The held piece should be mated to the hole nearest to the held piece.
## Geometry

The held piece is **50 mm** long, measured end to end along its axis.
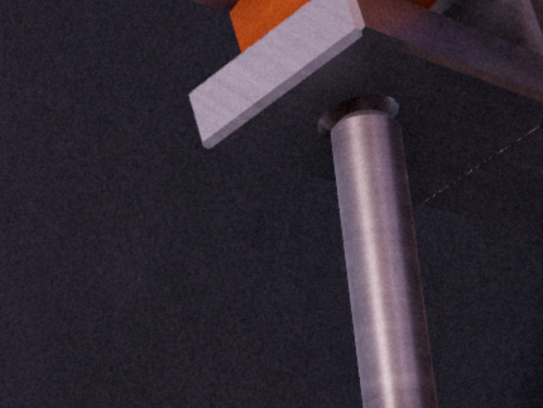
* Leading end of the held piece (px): (364, 121)
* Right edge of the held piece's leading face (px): (399, 115)
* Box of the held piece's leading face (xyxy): [329, 104, 399, 136]
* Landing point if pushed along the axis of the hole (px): (353, 85)
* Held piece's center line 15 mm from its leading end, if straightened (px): (413, 276)
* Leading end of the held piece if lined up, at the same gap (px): (368, 150)
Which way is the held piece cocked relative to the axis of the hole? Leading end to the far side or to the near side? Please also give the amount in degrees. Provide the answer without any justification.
1 degree to the near side
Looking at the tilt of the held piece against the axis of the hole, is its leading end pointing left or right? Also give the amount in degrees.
9 degrees right
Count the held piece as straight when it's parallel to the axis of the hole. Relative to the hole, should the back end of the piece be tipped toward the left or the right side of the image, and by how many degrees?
Toward the right side, 9 degrees
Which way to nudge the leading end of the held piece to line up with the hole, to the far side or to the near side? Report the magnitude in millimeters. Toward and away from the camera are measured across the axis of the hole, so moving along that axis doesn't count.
5.6 mm to the far side
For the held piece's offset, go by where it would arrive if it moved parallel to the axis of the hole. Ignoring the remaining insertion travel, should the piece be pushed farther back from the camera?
Yes.
